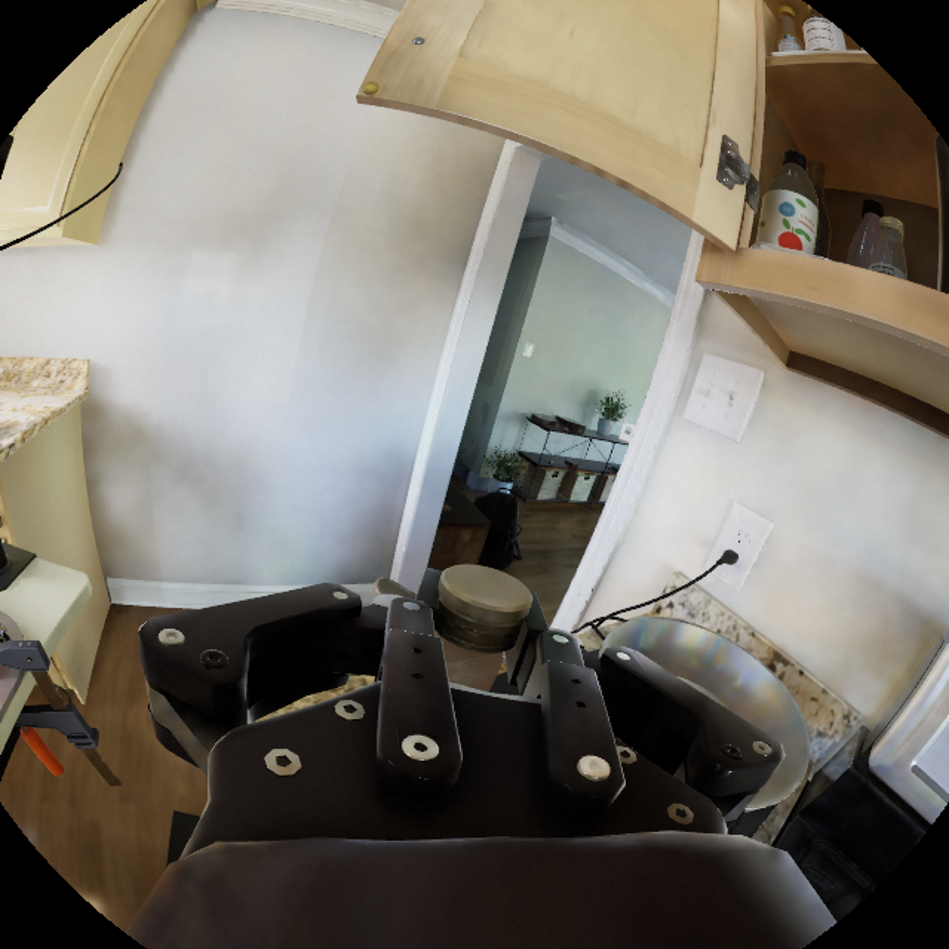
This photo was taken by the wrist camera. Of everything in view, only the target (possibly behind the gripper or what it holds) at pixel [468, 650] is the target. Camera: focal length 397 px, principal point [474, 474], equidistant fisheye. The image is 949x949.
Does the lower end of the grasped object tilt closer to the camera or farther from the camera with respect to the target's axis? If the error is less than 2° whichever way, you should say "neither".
Closer
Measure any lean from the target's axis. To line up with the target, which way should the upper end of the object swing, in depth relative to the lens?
Toward the lens
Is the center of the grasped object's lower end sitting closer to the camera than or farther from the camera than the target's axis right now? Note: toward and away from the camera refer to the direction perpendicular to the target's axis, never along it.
Farther
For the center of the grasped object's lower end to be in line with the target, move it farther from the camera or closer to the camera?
Closer
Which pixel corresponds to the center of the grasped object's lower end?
[474, 626]
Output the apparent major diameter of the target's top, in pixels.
72 px
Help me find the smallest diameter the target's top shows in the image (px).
48 px
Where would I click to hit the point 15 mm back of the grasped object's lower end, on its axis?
[486, 589]
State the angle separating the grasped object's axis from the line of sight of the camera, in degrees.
59.6°
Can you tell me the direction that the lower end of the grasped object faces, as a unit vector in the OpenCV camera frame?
[-0.25, 0.95, 0.16]
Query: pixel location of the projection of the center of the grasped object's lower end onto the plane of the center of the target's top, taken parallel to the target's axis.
[468, 642]
